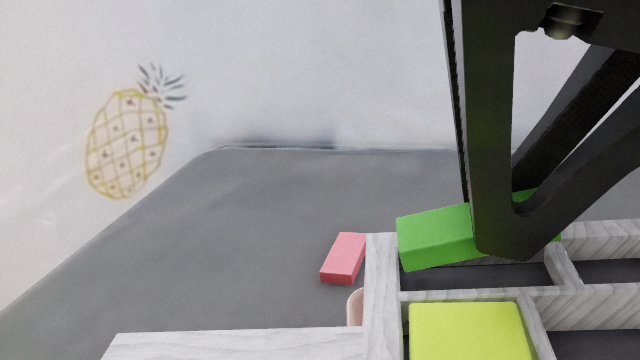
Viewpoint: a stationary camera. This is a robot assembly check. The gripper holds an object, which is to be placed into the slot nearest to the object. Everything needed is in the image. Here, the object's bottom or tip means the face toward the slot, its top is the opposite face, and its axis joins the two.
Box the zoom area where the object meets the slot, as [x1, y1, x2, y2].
[300, 20, 640, 360]
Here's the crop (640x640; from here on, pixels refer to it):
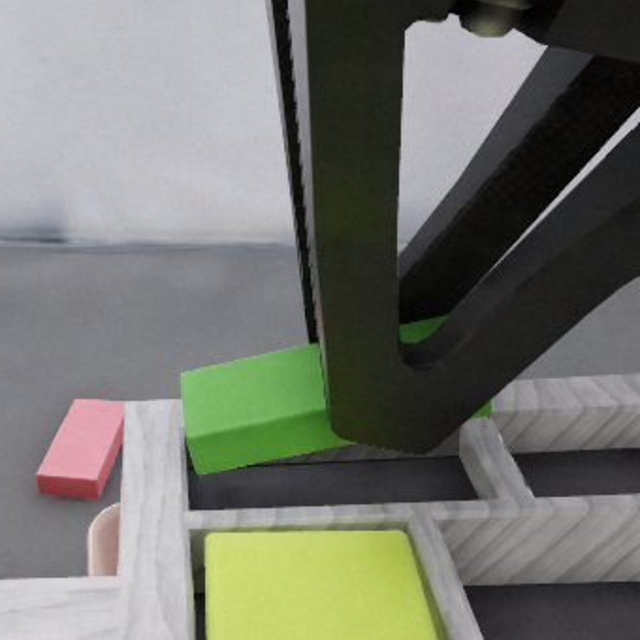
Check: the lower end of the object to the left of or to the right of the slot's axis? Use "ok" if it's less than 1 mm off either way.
ok
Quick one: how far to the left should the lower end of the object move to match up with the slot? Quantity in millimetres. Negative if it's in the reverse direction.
0.0
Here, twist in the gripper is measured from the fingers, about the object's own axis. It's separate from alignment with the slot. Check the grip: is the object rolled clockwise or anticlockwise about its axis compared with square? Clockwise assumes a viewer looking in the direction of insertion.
anticlockwise
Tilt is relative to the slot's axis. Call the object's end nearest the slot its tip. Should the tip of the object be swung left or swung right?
It should be swung left.
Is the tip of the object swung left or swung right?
It's swung right.
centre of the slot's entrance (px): [329, 460]
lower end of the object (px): [329, 412]
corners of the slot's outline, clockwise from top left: [181, 428], [462, 415], [503, 497], [184, 509]
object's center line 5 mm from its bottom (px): [323, 386]
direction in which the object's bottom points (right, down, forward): [0.30, 0.86, 0.41]
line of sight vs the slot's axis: 55 degrees
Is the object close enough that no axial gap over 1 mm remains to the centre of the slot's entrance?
no
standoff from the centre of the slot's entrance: 8.7 mm
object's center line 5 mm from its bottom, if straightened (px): [329, 385]
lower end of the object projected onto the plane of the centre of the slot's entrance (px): [329, 459]
